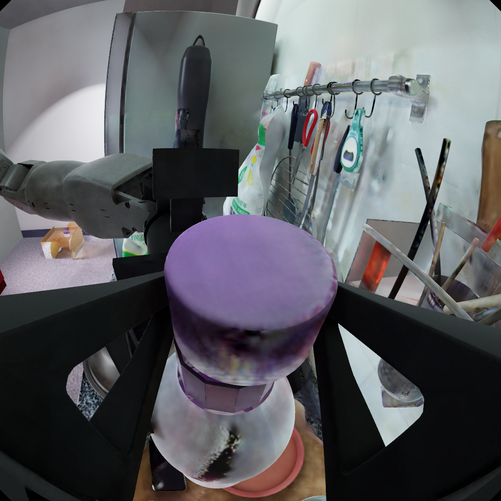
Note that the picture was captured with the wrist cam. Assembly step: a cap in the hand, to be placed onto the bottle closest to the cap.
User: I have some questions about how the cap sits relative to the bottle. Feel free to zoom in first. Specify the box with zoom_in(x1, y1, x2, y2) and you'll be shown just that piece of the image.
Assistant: zoom_in(130, 220, 370, 460)
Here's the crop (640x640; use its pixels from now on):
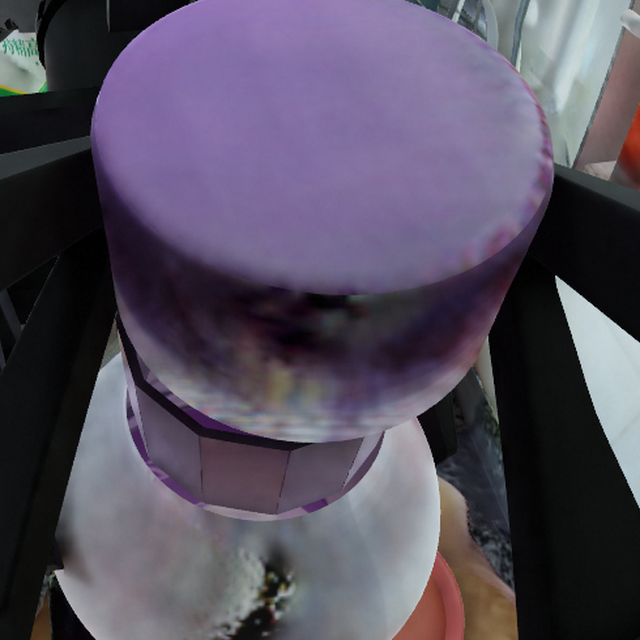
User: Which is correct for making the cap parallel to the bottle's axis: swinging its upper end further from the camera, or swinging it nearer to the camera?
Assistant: further
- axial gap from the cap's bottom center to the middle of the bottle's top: 12.3 mm
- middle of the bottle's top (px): [268, 315]
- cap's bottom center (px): [307, 263]
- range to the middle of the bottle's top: 9.2 cm
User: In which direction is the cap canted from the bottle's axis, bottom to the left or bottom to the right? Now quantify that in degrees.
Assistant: 1° right
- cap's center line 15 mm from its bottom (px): [317, 184]
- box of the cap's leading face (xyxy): [116, 133, 493, 444]
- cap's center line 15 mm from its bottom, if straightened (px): [322, 174]
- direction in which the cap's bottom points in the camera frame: [-0.09, 0.79, 0.61]
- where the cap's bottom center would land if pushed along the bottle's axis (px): [297, 320]
